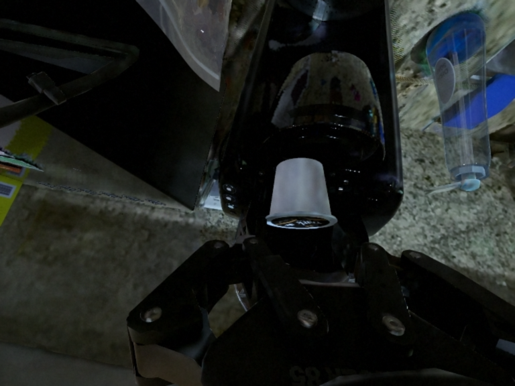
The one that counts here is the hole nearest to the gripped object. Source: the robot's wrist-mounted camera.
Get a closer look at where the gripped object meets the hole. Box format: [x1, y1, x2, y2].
[230, 90, 380, 240]
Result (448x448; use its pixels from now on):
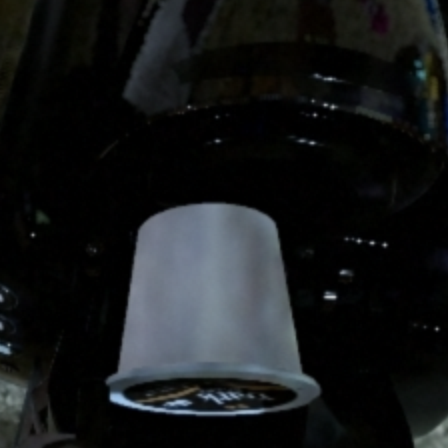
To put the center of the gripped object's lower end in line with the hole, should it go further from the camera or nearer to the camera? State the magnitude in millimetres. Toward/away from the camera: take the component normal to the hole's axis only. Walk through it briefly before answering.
Leading end at (206, 235), hole at (264, 202)
Gap along the axis ≈ 12.6 mm
Pushed straight in, it lands at (211, 192)
Its miss has a component of 6.5 px nearer to the camera
Scale that way ≈ 1.71 px/mm
Offset = 6.5 / 1.71 = 3.8 mm
So: Further, 3.8 mm
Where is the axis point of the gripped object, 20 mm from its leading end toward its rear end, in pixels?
(207, 306)
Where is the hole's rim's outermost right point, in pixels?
(356, 209)
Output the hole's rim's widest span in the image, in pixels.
179 px
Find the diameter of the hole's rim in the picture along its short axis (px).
80 px
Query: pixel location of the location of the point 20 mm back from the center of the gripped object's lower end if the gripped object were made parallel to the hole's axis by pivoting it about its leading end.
(197, 306)
